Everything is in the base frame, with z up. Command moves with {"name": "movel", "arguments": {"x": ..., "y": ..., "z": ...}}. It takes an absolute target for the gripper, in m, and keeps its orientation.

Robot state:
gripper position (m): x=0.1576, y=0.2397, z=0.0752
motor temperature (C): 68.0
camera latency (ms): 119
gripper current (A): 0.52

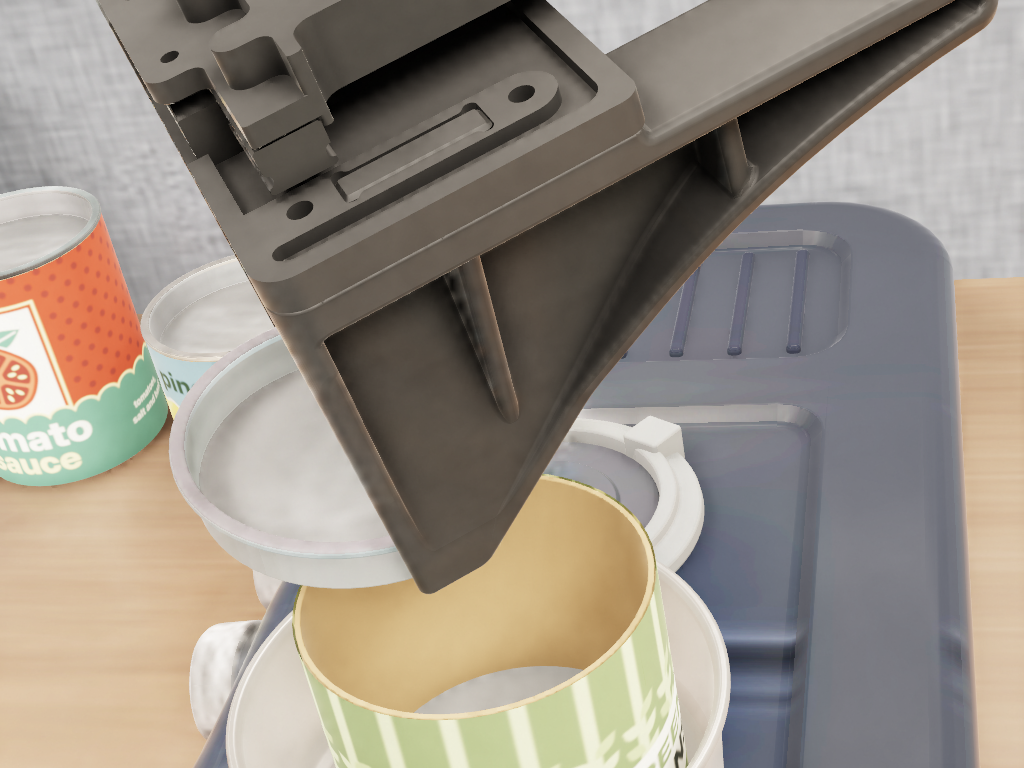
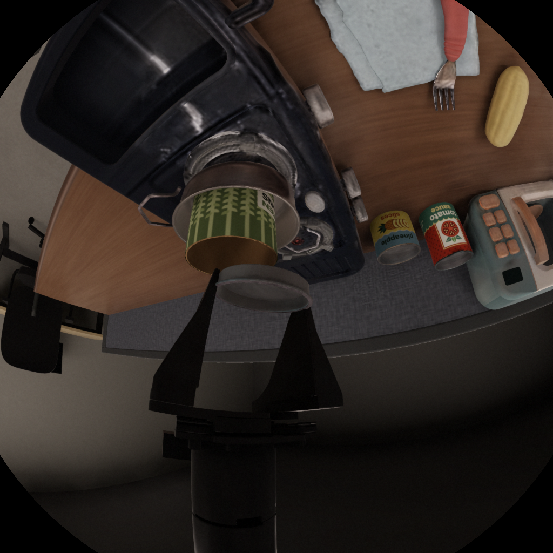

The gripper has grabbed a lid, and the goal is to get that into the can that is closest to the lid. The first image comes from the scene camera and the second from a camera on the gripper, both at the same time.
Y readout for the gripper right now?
0.2397
